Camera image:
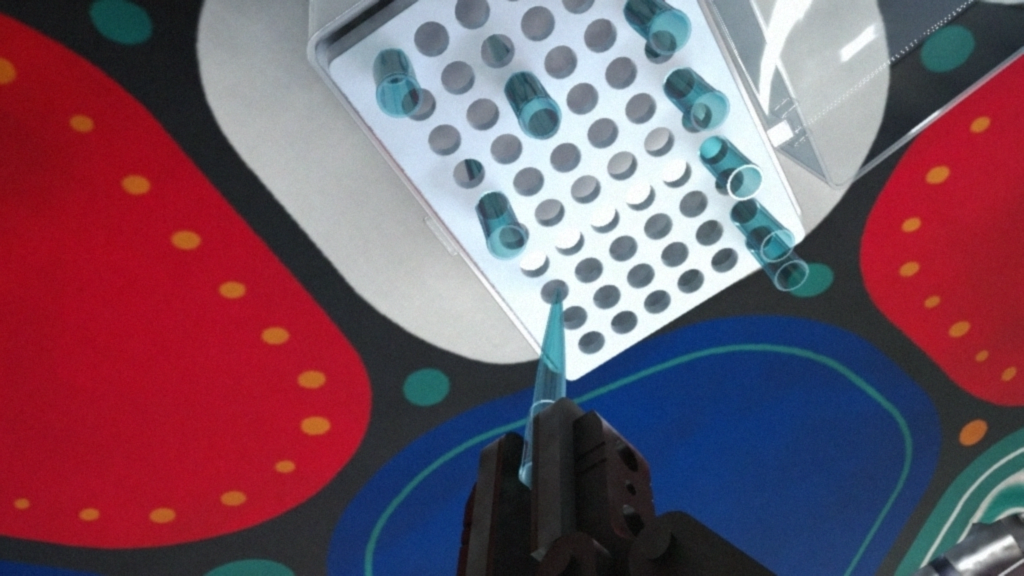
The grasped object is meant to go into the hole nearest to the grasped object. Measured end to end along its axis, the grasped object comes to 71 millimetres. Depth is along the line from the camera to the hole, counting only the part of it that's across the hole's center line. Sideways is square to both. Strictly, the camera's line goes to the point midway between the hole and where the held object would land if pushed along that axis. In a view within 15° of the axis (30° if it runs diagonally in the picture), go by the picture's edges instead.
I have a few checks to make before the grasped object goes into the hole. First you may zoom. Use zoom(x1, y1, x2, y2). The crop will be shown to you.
zoom(500, 260, 630, 390)
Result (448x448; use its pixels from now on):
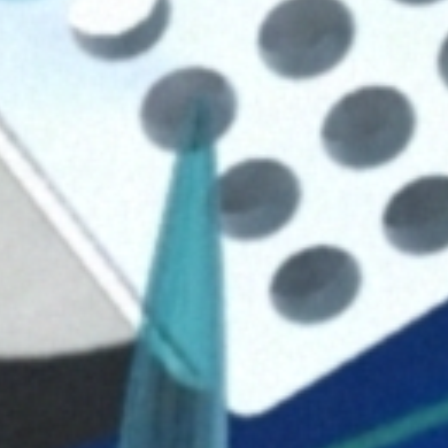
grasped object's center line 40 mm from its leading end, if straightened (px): (353, 422)
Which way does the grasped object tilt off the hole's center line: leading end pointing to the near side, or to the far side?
far side
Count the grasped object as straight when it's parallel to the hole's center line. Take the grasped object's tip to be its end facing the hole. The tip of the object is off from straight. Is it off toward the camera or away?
away
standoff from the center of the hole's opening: 1 mm
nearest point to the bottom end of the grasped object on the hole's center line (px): (192, 119)
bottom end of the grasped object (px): (201, 101)
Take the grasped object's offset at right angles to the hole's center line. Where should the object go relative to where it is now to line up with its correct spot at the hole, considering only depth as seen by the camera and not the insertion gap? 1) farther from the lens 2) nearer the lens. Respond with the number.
1
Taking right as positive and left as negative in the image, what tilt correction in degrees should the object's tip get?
-15°
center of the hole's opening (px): (188, 110)
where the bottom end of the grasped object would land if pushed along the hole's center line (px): (197, 92)
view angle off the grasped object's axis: 31°
